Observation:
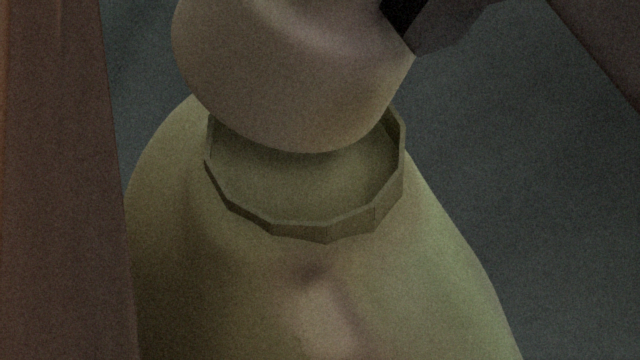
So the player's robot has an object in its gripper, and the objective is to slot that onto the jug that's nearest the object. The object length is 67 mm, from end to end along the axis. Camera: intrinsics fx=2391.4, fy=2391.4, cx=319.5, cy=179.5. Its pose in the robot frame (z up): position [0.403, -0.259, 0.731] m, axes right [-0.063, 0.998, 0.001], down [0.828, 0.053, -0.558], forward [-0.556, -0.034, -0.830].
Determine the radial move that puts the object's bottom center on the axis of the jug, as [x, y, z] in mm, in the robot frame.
[13.8, 7.5, 0.0]

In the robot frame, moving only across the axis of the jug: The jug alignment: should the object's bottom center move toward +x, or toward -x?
+x

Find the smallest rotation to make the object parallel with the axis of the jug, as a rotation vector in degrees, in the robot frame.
[21, 5, 0]

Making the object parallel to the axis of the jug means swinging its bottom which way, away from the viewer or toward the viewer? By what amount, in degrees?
Away, 3°

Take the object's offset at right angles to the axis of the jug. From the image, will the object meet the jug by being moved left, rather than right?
No

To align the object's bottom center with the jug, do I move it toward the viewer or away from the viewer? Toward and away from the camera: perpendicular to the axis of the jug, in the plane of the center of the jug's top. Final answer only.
Toward

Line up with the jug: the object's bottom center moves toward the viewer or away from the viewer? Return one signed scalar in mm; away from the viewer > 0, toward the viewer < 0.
-14.3

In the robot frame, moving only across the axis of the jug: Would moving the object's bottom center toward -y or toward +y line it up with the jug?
+y

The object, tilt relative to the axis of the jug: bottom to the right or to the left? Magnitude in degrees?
Left, 22°

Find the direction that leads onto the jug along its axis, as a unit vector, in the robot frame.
[0.00, 0.00, -1.00]

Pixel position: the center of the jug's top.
(305, 141)

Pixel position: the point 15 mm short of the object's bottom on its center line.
(300, 24)

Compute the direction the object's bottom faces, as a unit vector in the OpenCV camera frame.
[-0.37, 0.57, 0.74]

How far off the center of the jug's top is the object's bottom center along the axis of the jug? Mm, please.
14.5 mm

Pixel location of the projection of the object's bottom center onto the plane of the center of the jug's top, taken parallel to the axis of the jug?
(279, 95)

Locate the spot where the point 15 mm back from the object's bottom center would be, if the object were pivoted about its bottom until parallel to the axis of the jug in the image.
(277, 24)
